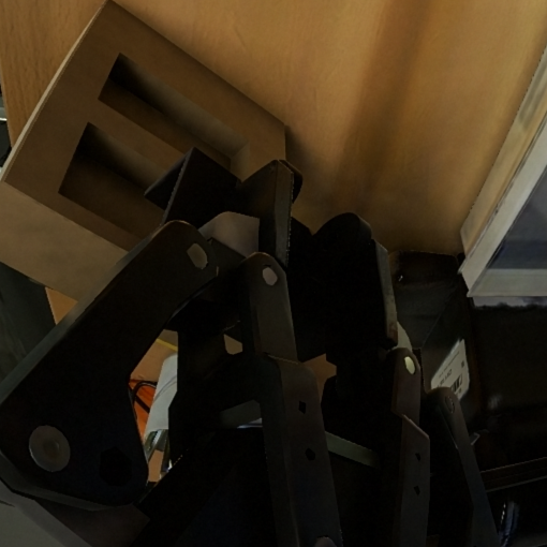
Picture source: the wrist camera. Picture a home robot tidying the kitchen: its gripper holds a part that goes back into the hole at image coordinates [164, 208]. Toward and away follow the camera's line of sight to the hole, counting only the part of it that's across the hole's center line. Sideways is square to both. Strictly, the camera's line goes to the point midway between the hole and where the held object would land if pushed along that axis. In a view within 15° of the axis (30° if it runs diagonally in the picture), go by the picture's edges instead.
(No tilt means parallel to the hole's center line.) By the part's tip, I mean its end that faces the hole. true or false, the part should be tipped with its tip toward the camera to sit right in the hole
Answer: true
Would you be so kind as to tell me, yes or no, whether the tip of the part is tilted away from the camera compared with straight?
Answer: Yes
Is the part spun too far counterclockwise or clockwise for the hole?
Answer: Clockwise
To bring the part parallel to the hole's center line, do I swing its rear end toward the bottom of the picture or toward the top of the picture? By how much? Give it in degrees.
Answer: Up, 3 deg
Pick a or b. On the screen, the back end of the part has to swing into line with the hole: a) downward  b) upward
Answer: b
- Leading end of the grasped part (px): (218, 283)
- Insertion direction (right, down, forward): [-0.68, 0.57, 0.46]
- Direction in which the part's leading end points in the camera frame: [-0.67, 0.49, 0.56]
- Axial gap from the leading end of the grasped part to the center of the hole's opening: 4 mm
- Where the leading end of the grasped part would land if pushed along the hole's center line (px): (210, 289)
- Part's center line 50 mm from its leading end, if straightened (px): (318, 208)
